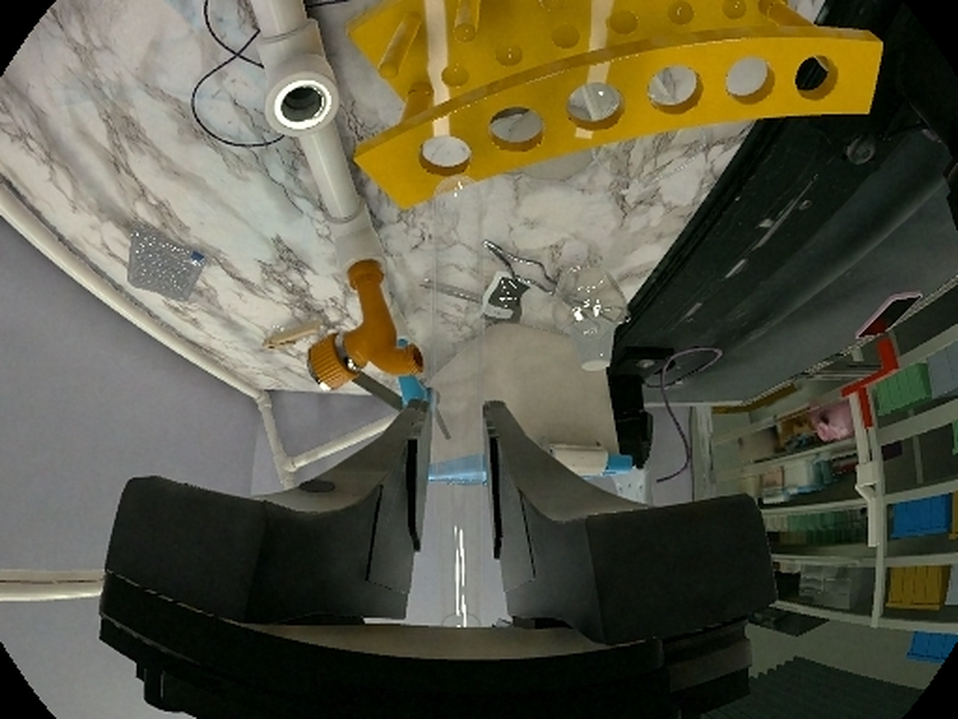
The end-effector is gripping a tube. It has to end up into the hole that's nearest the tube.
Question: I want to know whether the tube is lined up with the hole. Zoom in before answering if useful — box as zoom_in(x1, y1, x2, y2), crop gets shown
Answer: zoom_in(340, 60, 570, 290)
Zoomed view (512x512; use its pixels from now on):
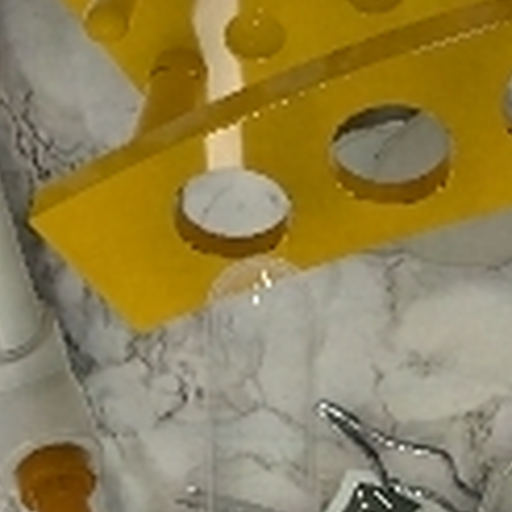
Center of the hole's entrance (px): (232, 215)
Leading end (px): (263, 261)
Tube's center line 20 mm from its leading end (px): (261, 366)
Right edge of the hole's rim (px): (291, 220)
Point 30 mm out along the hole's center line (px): (220, 327)
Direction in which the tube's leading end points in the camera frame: [0.00, -1.00, -0.07]
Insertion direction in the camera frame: [0.01, -0.93, 0.36]
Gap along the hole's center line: 12.3 mm
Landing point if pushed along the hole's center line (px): (266, 219)
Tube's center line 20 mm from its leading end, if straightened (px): (257, 341)
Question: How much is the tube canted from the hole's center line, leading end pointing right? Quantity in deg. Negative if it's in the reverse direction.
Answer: -3
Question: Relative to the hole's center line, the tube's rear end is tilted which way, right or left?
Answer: Right
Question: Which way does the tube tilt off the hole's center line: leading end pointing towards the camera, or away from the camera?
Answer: Towards
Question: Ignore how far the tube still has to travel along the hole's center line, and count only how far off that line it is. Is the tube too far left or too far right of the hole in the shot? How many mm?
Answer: Right, 6.3 mm
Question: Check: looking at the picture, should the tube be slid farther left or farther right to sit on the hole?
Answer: Farther left
